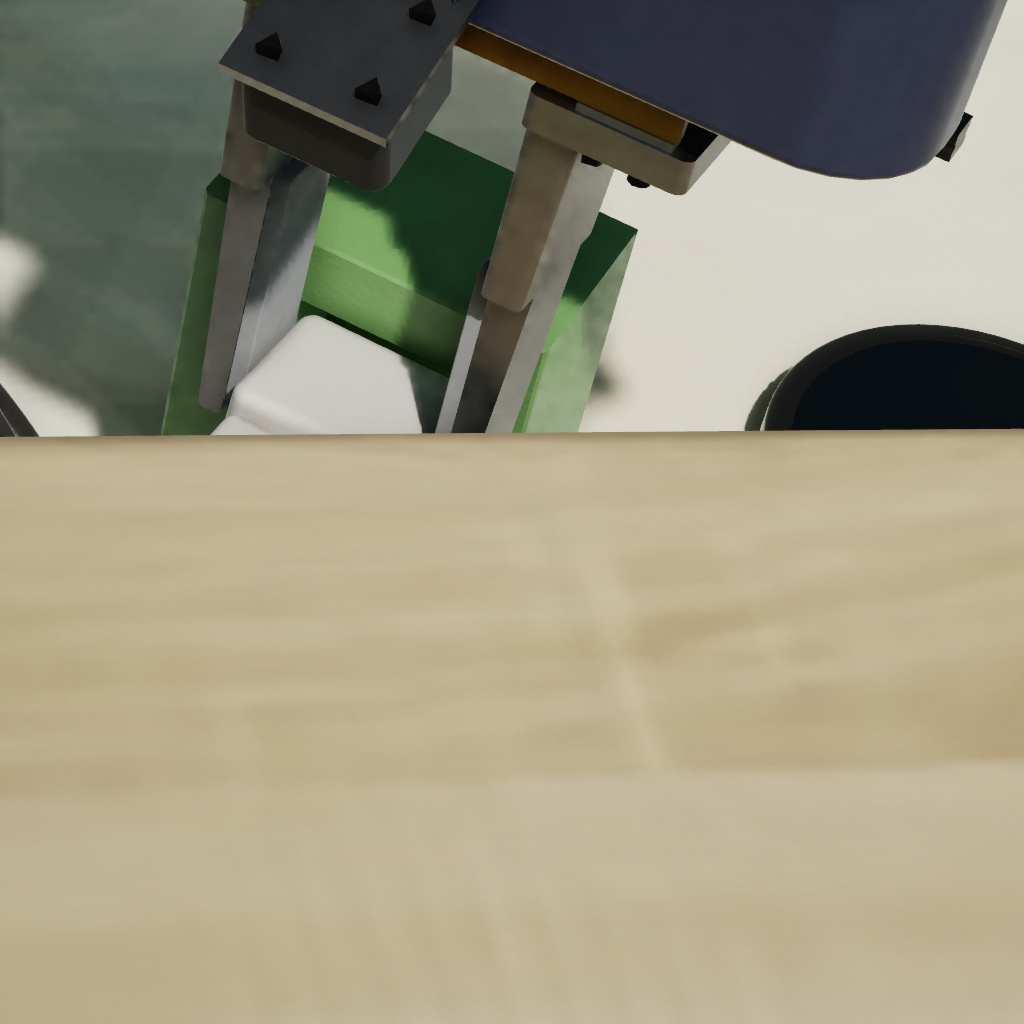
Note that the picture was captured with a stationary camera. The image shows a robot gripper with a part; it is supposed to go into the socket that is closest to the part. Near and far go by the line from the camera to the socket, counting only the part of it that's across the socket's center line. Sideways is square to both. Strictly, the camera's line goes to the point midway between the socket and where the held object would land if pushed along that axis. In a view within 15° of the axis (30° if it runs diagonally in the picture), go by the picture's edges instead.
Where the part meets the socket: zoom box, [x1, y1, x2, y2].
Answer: [150, 130, 620, 600]
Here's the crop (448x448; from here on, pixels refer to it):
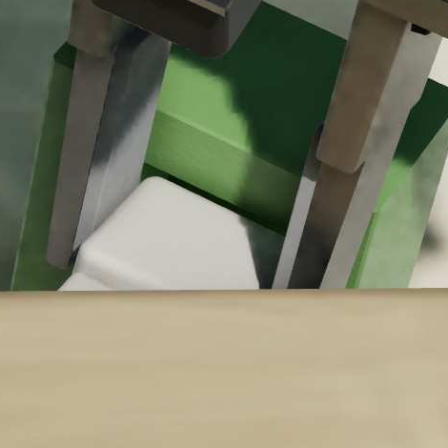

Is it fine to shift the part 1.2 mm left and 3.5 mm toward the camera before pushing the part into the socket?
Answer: Not yet. That move goes the wrong way. Swing the part's rear end 6° away from the camera, pivoting on its leading end. Move the part 1.2 mm left and 3.5 mm away from the camera. Then push it straight in.

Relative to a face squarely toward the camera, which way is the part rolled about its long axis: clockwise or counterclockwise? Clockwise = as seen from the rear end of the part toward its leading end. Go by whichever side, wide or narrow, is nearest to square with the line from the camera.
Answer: counterclockwise

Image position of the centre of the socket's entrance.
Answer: (212, 251)

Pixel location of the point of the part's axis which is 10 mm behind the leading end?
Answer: (194, 282)

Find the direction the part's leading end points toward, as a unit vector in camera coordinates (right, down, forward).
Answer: [0.38, -0.51, 0.77]

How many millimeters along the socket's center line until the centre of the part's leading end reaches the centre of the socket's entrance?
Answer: 3.5 mm

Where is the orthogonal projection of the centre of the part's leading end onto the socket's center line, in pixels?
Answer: (203, 262)

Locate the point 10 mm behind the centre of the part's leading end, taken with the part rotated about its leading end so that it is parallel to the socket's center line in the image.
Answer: (192, 287)

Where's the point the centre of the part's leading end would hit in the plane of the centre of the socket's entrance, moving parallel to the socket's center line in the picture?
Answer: (226, 244)

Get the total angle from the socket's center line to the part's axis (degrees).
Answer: 7°
